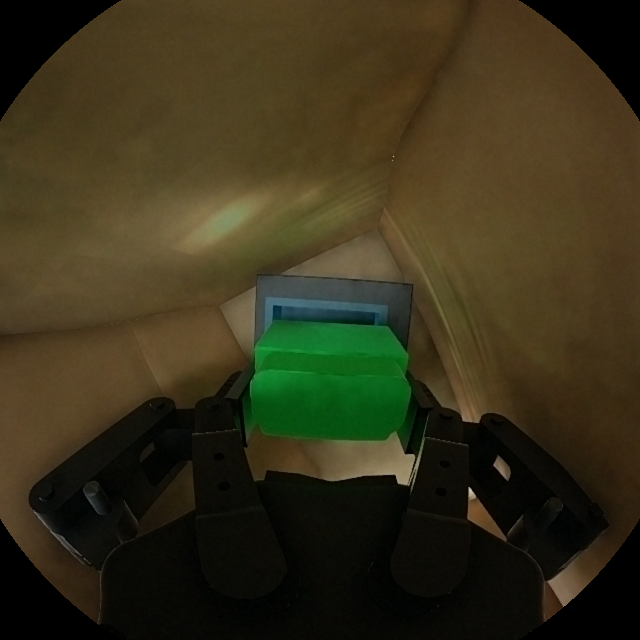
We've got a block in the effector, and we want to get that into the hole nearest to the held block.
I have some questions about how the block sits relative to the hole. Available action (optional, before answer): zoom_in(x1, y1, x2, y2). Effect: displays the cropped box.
zoom_in(200, 240, 420, 460)
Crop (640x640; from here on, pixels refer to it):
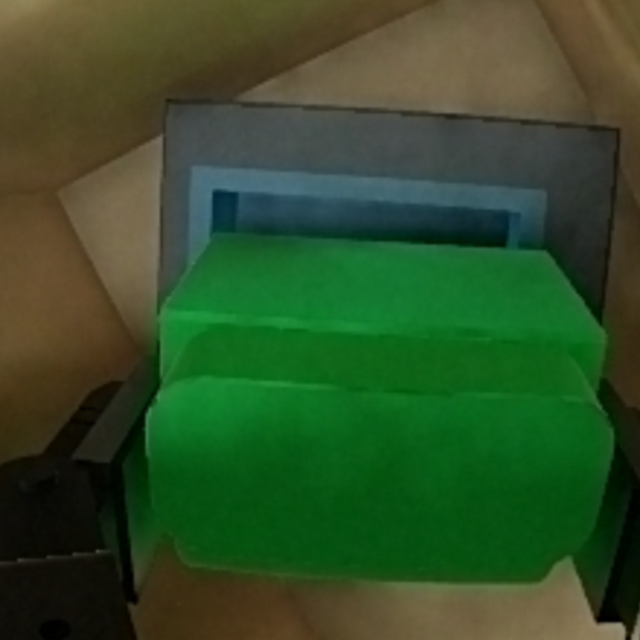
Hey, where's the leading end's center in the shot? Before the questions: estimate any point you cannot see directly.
(372, 386)
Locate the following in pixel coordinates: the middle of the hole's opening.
(354, 346)
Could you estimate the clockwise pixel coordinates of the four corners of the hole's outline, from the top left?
(212, 189), (521, 211), (490, 490), (206, 460)
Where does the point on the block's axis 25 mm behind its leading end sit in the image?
(371, 457)
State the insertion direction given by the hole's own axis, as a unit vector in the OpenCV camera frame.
[0.11, -0.12, 0.99]
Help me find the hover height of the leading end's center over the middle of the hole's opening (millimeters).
9
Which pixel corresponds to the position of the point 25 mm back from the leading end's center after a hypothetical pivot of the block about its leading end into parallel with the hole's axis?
(359, 435)
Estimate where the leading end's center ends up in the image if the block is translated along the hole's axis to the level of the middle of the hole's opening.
(375, 372)
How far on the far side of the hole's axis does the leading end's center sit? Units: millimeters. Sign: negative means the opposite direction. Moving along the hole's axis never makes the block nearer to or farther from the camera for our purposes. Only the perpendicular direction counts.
4
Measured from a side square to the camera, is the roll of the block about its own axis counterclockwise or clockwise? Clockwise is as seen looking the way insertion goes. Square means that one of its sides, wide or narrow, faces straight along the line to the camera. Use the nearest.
Clockwise
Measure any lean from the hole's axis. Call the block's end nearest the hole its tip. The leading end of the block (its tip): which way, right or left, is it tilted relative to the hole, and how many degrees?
Left, 7°
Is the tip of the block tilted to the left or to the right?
The tip is tilted to the left.
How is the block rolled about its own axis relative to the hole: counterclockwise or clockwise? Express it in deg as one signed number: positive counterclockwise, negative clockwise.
0
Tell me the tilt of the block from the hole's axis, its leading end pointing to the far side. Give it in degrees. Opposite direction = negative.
-8
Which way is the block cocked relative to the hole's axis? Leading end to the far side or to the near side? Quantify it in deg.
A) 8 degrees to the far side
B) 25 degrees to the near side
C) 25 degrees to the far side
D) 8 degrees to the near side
D
